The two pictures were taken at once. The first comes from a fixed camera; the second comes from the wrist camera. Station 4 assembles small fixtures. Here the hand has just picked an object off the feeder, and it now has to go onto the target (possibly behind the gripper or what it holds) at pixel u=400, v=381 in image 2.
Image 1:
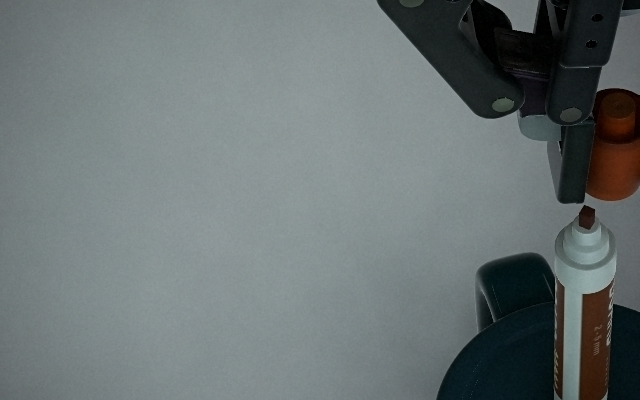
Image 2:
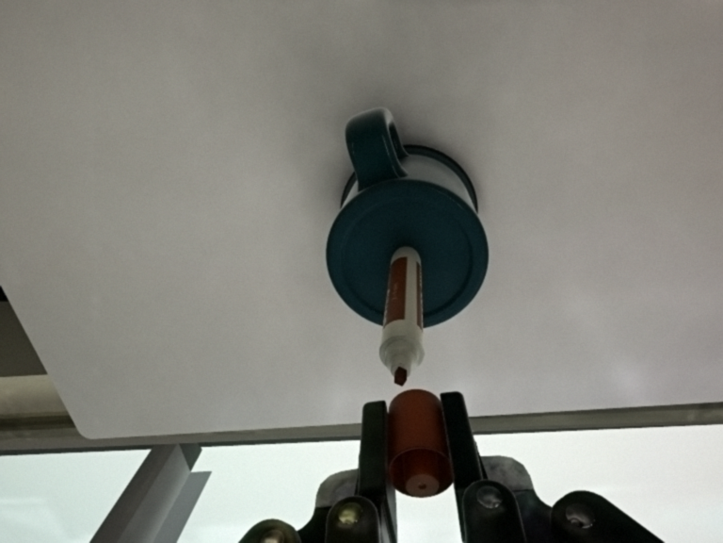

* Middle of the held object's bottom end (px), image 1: [608, 175]
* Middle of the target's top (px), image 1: [587, 211]
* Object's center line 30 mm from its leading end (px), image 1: [618, 105]
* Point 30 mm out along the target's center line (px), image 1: [589, 146]
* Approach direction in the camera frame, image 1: [0.09, 0.58, 0.81]
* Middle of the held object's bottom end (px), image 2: [415, 410]
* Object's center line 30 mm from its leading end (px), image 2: [421, 485]
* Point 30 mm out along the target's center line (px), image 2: [397, 443]
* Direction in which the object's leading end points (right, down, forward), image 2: [0.05, -0.40, 0.92]
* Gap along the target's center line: 16 mm
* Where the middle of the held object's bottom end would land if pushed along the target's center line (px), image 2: [415, 380]
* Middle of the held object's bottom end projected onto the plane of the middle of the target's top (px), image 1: [607, 208]
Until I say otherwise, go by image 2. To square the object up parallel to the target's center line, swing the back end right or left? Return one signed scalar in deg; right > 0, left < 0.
-3
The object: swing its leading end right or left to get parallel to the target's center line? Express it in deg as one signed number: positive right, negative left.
+3
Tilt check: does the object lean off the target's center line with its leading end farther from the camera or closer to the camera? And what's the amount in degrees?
Farther, 1°
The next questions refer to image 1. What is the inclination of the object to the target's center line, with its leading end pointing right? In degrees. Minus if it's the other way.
-3
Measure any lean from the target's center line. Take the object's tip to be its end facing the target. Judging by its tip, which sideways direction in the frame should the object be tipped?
Right
